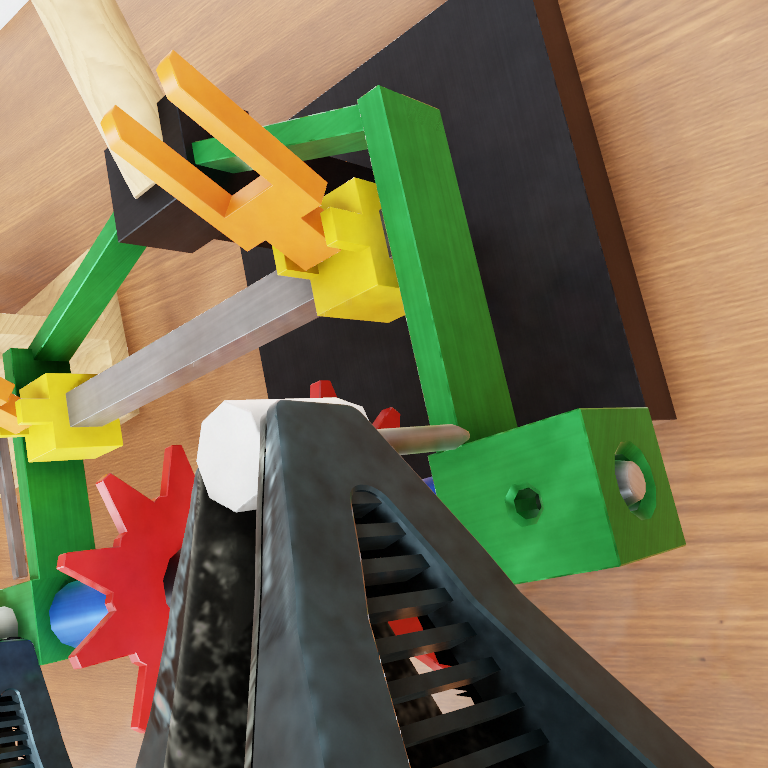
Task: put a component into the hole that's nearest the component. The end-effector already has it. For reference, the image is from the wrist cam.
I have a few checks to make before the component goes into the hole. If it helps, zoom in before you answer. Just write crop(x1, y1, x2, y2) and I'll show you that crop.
crop(280, 310, 590, 620)
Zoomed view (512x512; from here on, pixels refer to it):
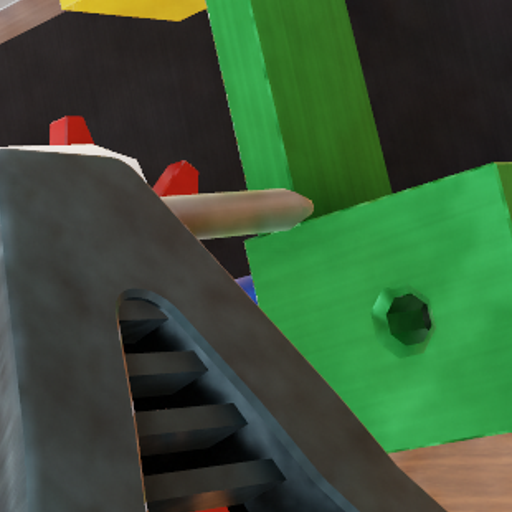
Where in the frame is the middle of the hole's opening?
(402, 320)
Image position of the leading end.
(308, 207)
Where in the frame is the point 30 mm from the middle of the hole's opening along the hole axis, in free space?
(233, 349)
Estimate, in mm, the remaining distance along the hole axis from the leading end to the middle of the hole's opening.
9.6 mm
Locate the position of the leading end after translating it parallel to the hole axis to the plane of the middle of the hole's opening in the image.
(358, 204)
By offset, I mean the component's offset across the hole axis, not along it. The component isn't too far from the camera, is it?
Yes, it is.
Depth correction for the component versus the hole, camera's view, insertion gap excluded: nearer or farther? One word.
nearer
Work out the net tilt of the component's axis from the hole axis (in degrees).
1.1°
